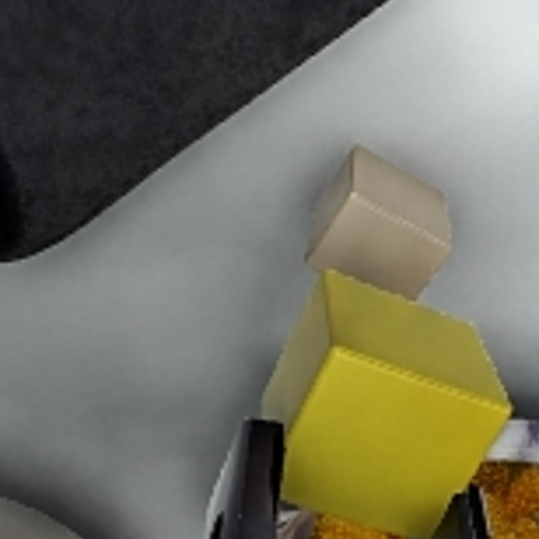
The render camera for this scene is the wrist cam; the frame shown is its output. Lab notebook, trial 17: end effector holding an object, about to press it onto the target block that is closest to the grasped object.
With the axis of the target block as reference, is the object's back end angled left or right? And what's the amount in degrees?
6.3° right

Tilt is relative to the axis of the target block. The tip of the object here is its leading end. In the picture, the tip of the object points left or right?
left

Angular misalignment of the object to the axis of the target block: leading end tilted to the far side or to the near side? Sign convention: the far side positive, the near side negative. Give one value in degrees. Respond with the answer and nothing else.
+7.4

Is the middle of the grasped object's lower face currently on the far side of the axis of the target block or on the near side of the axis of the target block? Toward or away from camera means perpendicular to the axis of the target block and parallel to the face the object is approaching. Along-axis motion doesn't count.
near side

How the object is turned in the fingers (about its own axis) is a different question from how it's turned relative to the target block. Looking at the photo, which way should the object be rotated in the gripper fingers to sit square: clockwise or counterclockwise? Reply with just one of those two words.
counterclockwise

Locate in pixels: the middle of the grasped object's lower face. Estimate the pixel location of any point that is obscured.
[367, 362]

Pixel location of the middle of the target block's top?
[377, 258]

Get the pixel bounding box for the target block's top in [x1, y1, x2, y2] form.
[301, 191, 455, 319]

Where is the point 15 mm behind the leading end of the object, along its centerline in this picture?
[372, 407]

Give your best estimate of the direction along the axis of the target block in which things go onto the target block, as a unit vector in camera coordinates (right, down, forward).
[-0.02, -0.38, 0.93]

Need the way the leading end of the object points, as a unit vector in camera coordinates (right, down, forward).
[-0.14, -0.26, 0.95]

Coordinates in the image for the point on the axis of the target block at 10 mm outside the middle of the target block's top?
[375, 281]

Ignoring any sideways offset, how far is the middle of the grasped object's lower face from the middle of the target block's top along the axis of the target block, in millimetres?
42.4 mm

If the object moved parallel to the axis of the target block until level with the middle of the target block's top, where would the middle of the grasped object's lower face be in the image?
[378, 249]

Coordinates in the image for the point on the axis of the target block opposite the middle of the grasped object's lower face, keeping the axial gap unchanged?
[366, 372]
